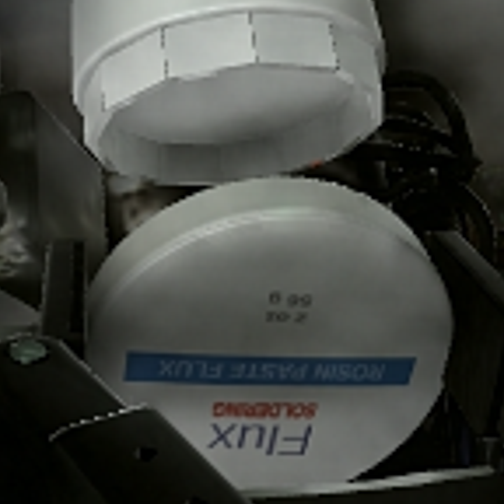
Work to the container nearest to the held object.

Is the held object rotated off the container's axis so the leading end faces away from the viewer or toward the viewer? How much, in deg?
42° away

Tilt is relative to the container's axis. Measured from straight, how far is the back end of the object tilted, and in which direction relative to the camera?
42°, toward the camera

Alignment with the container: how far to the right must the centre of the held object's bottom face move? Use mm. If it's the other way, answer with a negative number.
0

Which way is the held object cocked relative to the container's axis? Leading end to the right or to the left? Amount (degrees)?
5° left

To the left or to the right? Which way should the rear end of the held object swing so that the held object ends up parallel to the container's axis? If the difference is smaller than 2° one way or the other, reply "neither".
left

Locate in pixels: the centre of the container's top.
(237, 133)

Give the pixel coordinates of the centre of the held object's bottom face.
(260, 334)

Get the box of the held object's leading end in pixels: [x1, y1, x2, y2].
[77, 174, 433, 461]

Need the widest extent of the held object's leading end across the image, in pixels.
362

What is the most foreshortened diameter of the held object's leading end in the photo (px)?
281

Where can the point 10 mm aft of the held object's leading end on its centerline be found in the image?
(270, 370)

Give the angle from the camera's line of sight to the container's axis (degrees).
67

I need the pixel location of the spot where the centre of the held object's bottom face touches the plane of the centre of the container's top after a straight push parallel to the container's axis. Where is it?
(236, 133)
